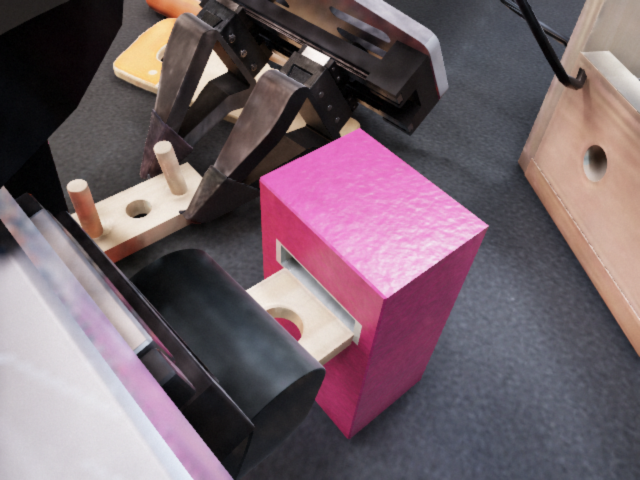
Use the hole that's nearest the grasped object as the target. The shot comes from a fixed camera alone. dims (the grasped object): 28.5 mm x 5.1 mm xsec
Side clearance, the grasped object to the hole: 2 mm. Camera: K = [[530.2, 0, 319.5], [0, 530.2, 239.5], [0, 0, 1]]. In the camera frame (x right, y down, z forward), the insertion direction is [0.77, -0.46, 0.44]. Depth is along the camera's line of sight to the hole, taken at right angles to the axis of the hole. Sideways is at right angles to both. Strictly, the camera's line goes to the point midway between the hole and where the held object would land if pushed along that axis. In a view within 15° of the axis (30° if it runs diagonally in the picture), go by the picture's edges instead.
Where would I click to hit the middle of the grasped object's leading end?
[317, 304]
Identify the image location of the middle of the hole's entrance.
[315, 290]
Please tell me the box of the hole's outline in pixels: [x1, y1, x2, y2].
[281, 244, 355, 338]
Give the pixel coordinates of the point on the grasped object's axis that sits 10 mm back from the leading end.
[290, 322]
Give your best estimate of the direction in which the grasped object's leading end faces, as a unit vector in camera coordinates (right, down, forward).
[0.73, -0.43, 0.53]
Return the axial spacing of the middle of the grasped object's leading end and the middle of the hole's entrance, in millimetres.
1.9 mm
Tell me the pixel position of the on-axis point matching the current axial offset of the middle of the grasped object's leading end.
[310, 293]
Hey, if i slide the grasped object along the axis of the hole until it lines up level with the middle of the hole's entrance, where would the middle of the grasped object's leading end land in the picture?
[323, 300]
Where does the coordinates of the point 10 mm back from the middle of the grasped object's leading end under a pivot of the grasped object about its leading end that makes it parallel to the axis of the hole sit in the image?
[289, 323]
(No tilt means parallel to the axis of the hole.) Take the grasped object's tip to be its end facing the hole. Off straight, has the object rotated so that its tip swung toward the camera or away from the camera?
Away from the camera
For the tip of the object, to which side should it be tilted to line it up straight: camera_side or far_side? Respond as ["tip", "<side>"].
["tip", "camera_side"]
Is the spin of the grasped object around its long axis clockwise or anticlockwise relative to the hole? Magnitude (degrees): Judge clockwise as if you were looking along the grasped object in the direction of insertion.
Clockwise, 1.7 degrees
